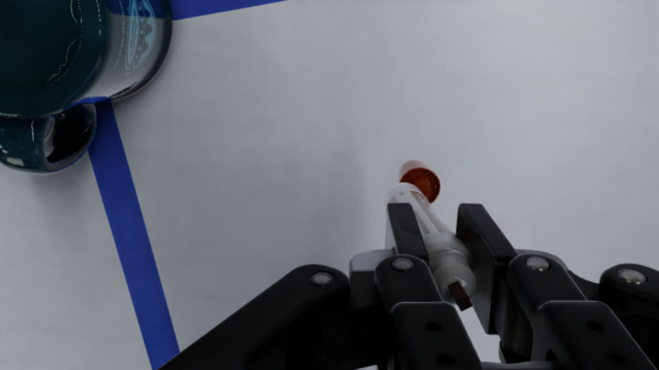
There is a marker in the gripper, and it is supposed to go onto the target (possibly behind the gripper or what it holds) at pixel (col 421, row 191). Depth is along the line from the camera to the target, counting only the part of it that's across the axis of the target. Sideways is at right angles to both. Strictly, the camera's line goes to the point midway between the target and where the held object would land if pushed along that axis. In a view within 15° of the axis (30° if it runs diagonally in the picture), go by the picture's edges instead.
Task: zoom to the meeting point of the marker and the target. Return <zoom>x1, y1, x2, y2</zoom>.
<zoom>340, 140, 450, 250</zoom>
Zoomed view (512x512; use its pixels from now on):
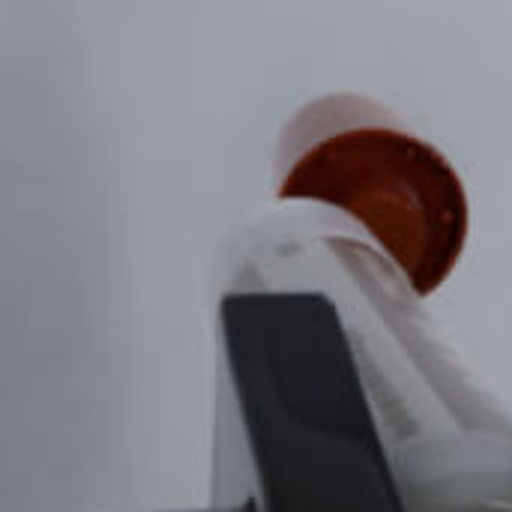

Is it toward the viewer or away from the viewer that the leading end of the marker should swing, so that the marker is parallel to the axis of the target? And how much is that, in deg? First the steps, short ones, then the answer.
If it were straight, the marker would be seen about 18° from end-on
It's seen about 14° from end-on
Its rear end leans 18 - 14 = 4° toward the viewer, so its leading end points away from the viewer
Answer: 4° toward

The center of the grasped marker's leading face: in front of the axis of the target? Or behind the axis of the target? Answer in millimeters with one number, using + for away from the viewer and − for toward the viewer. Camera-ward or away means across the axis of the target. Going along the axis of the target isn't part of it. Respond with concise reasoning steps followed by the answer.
Leading end at [294, 291], target at [378, 238]
Gap along the axis ≈ 2.4 mm
Pushed straight on, it lands at [291, 283]
Its miss has a component of 12.2 px away from the viewer
Scale that way ≈ 10.28 px/mm
Offset = 12.2 / 10.28 = 1.2 mm
Answer: 1.2

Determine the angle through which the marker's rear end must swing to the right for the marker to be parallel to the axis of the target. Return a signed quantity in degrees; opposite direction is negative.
-4

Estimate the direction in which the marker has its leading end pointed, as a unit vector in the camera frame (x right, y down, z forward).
[0.00, -0.18, 0.98]

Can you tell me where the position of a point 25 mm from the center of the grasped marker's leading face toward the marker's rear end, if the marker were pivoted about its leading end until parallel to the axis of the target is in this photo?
[322, 381]
